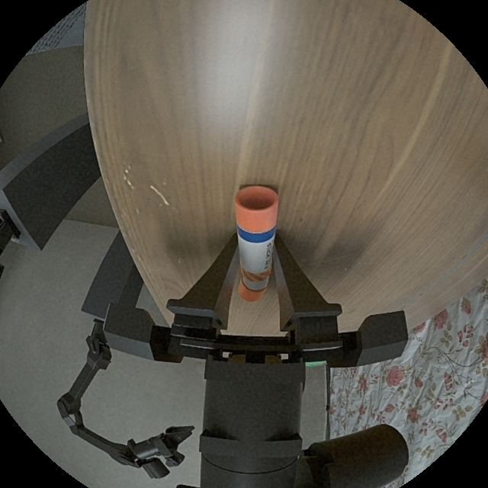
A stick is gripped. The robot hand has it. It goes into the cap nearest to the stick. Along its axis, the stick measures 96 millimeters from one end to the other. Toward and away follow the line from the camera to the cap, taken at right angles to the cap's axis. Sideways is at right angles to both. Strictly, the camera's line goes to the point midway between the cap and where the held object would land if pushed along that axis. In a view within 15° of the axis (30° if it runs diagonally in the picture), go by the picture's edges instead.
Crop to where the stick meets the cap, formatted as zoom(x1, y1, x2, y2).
zoom(210, 200, 330, 320)
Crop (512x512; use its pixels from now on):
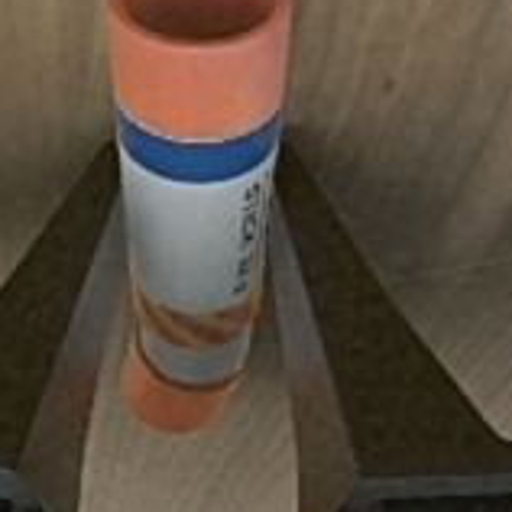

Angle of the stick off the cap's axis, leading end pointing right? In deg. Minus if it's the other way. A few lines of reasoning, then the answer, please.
Leading end at (195, 336)
50 mm back along its center line: (197, 196)
If it were straight, that would be at (254, 197)
The difference has a component of 52.4 px left
At about 5.5 px/mm, that's 52.4 / 5.5 = 9.5 mm
Its rear end leans asin(9.5 / 50) = 11° that way, so its leading end points right
Answer: 11

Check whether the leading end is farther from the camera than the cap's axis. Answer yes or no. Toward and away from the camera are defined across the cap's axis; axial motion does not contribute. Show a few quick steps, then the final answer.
Leading end at (195, 336), cap at (193, 341)
Gap along the axis ≈ 5.0 mm
Pushed straight in, it lands at (191, 346)
Its miss has a component of 5.9 px closer to the camera
Scale that way ≈ 3.6 px/mm
Offset = 5.9 / 3.6 = 1.6 mm
Answer: No

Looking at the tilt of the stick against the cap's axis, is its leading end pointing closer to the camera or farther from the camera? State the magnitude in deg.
5° farther

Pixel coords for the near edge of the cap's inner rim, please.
(174, 384)

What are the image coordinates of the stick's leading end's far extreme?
(212, 293)

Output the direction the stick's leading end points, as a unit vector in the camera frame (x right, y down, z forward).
[0.04, 0.65, 0.76]

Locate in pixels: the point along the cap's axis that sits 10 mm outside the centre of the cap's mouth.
(202, 319)

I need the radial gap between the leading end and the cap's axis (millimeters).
1.6
